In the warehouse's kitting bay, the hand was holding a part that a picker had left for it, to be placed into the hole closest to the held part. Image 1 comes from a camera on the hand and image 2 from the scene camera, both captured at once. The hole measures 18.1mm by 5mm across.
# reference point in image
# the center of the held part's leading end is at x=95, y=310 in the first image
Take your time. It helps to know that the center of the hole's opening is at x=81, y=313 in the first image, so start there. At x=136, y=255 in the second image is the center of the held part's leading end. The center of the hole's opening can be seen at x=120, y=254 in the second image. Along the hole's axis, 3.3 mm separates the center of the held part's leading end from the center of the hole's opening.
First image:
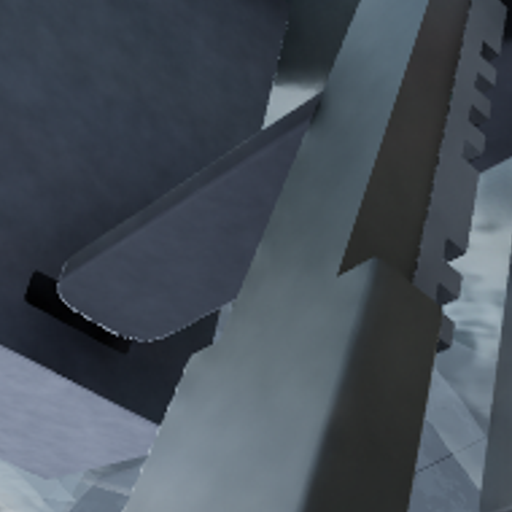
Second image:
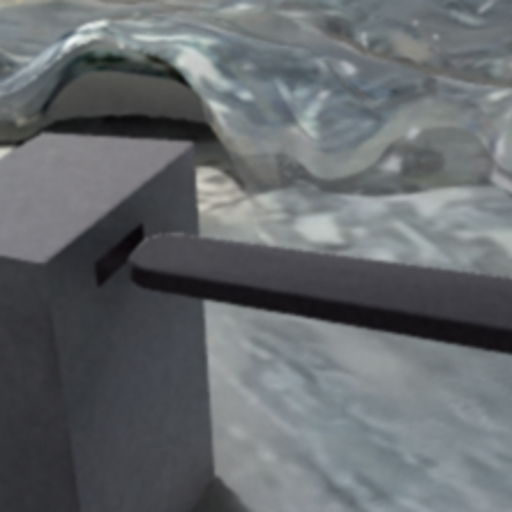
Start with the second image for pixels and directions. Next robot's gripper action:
Tilt the part's back end 5.4° toward the viewer, pivoting on its leading end. Turn it 4.1° anticlockwise, as seen from its back end. Then guide it straight in.
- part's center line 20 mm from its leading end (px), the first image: x=177, y=262
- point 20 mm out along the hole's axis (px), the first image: x=170, y=277
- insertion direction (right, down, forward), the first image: [-0.69, 0.36, 0.62]
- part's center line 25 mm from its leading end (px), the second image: x=285, y=279
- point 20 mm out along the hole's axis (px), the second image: x=230, y=272
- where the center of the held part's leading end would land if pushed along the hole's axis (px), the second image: x=120, y=253
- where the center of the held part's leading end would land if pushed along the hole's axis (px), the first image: x=82, y=315
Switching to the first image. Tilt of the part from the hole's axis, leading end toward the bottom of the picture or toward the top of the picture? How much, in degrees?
5.0° down
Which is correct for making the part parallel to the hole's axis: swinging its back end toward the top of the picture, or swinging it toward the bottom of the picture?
down
